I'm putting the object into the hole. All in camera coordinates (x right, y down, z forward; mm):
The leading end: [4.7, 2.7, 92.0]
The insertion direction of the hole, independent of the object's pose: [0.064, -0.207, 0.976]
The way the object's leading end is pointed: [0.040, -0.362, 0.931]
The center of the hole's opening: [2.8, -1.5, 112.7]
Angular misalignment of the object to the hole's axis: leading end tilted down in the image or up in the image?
Up
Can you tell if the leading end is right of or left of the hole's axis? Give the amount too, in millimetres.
3.3 mm right
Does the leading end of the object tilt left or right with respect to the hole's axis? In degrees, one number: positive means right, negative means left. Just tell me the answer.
-1.3
